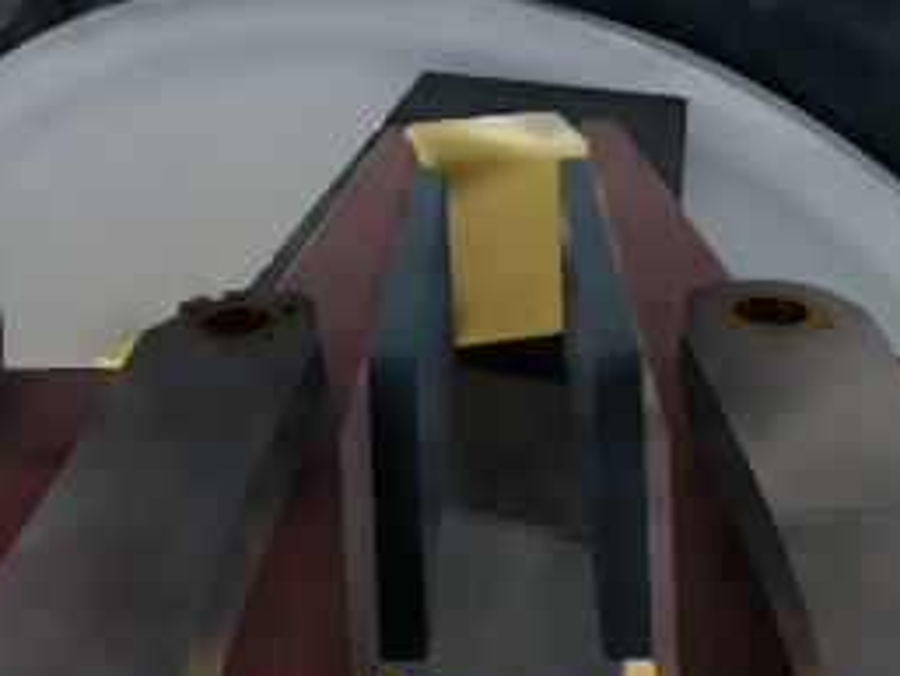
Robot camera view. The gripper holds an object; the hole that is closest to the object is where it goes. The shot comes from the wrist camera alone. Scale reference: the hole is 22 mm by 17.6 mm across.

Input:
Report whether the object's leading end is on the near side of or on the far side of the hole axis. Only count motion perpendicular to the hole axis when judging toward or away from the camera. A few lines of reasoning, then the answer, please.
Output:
Leading end at (499, 311), hole at (500, 330)
Gap along the axis ≈ 8.5 mm
Pushed straight in, it lands at (497, 384)
Its miss has a component of 54.2 px to the near side
Scale that way ≈ 4.96 px/mm
Offset = 54.2 / 4.96 = 10.9 mm
=> near side
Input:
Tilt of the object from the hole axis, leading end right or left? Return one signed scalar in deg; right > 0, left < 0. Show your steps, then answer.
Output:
Leading end at (499, 311)
10 mm back along its center line: (498, 222)
If it were straight, that would be at (501, 223)
The difference has a component of 3.1 px left
At about 9.55 px/mm, that's 3.1 / 9.55 = 0.3 mm
Its tail end leans asin(0.3 / 10) = 2° that way, so its leading end points right
=> +2
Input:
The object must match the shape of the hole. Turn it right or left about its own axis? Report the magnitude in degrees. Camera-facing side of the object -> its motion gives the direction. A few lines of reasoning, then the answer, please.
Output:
Across its leading end, its midline runs from (418, 321) to (578, 301)
Matched to the hole, that would run from (419, 302) to (582, 321)
So it's rolled about 27° right
=> left, 27°
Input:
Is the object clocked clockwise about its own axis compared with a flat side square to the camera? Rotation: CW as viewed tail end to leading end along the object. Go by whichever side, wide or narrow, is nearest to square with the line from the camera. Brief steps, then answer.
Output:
Across its leading end, its midline runs from (418, 321) to (578, 301)
Square to the camera, that would run from (416, 309) to (582, 312)
So it's rolled about 16° counterclockwise
=> no
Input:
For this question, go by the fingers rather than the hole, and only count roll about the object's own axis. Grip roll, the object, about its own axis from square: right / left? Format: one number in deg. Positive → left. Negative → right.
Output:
-16
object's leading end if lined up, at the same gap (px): (502, 262)
